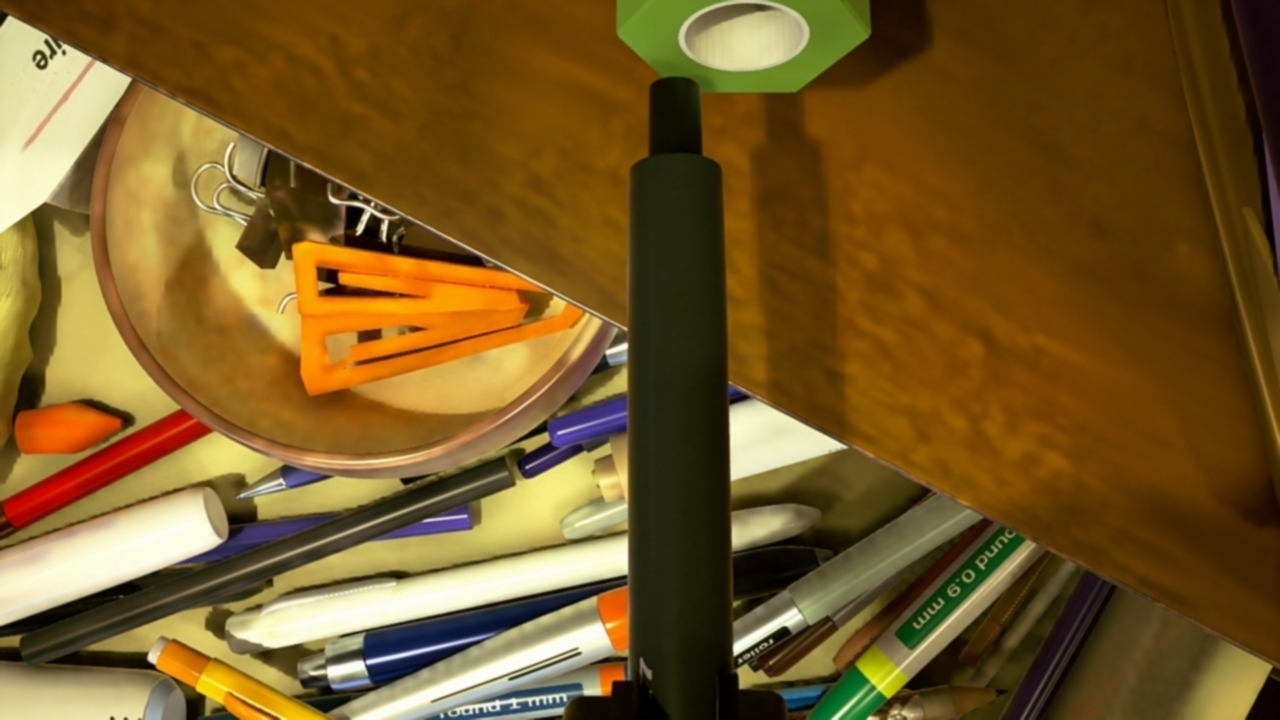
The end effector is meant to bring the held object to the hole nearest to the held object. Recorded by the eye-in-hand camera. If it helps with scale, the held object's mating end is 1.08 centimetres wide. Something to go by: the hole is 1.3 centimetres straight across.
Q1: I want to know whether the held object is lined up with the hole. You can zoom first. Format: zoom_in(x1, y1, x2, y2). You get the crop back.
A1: zoom_in(530, 0, 1090, 560)
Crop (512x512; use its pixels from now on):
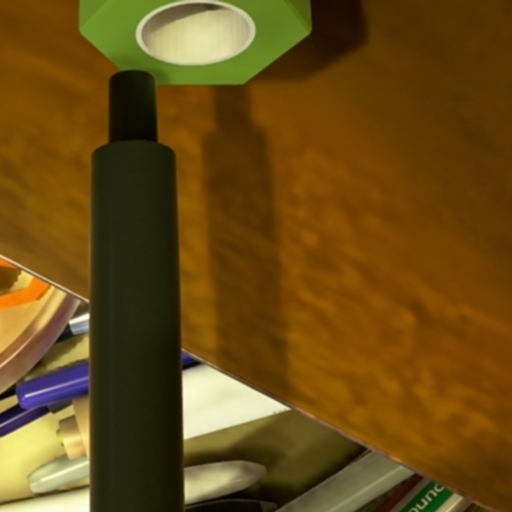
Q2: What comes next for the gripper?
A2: Swing the held object's rear end 5 deg to the near side, pivoting on its leading end. Shift the held object 7.7 mm right and 4.7 mm to the near side. Then guide it straight in.
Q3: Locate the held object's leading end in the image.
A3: x=132, y=79
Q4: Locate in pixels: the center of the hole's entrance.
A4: x=195, y=33
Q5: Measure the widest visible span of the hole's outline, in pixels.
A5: 109 px
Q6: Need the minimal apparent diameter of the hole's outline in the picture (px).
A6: 59 px
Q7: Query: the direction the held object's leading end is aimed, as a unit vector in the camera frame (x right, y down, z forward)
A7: [0.00, -0.97, 0.25]
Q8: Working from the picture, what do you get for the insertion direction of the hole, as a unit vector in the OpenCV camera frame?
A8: [0.00, -0.94, 0.33]
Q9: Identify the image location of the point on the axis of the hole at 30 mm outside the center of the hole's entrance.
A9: x=201, y=265
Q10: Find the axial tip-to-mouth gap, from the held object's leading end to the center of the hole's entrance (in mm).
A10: 3.2 mm
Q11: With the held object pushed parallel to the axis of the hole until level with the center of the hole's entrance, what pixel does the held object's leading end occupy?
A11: x=132, y=56
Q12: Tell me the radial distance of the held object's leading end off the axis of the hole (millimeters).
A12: 9.0 mm
